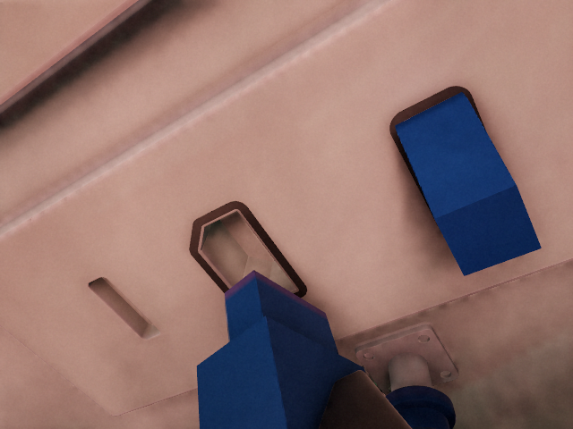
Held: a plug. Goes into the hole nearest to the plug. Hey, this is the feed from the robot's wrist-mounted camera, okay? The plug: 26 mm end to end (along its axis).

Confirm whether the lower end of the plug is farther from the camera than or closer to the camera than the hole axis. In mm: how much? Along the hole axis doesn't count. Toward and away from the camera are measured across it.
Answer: 1 mm closer
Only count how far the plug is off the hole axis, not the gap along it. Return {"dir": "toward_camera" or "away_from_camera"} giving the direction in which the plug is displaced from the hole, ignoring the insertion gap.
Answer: {"dir": "toward_camera"}
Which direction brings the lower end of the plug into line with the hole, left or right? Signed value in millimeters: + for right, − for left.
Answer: -6
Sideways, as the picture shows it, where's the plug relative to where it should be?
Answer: Too far right
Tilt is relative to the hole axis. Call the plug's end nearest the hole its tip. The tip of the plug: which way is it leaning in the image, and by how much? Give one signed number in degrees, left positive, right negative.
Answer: 17°
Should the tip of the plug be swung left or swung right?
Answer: It should be swung right.
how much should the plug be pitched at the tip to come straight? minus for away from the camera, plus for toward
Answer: -5°
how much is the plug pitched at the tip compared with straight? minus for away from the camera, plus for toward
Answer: +5°
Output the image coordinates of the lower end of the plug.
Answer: [273, 307]
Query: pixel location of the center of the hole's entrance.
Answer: [243, 263]
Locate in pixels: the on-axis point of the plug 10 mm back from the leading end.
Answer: [285, 365]
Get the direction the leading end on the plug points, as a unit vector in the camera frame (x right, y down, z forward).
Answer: [-0.19, -0.63, 0.75]
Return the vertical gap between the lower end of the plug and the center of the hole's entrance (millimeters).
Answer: 10
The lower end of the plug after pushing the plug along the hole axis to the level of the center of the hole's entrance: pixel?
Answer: [279, 265]
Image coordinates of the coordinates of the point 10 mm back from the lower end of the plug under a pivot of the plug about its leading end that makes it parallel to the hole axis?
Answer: [264, 360]
